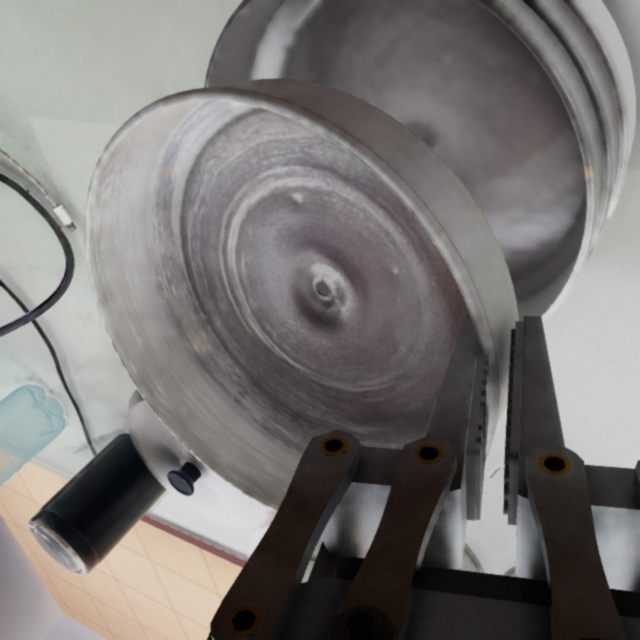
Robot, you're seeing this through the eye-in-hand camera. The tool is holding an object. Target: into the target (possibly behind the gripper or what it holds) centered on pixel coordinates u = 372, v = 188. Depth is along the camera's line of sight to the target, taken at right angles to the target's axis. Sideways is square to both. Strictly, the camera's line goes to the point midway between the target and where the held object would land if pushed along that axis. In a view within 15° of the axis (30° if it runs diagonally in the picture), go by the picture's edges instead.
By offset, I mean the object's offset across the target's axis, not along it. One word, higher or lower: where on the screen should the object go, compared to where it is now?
higher

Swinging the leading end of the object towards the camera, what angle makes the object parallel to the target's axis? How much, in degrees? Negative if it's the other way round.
4

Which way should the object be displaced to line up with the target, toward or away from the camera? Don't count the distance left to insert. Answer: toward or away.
toward

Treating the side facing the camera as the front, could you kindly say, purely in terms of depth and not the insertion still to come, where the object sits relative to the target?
Behind it

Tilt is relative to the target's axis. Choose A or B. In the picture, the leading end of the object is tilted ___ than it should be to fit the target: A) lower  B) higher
A

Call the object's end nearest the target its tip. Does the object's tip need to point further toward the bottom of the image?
No
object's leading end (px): [325, 286]
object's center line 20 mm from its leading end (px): [293, 312]
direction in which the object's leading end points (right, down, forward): [0.54, -0.46, 0.70]
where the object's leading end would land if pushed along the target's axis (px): [367, 243]
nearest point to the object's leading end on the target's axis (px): [328, 229]
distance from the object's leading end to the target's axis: 24.6 mm
